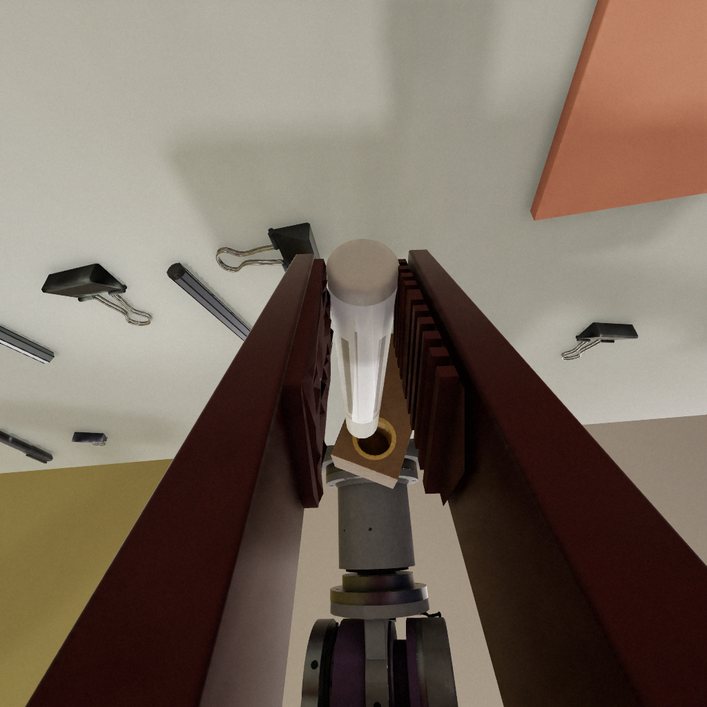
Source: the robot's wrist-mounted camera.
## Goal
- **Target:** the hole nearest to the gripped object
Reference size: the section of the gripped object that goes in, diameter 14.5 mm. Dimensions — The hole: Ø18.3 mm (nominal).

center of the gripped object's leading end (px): (362, 423)
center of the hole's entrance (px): (374, 437)
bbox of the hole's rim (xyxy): [356, 420, 391, 455]
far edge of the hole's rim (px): (375, 420)
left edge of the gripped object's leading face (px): (346, 422)
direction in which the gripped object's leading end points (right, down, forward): [0.02, 0.47, 0.88]
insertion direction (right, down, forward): [0.02, 0.48, 0.88]
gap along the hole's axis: 23 mm
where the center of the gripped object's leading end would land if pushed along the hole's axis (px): (362, 436)

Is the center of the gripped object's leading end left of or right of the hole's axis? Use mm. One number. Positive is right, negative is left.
-6

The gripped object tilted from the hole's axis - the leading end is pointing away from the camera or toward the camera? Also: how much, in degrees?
1 degree away
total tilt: 1 degree
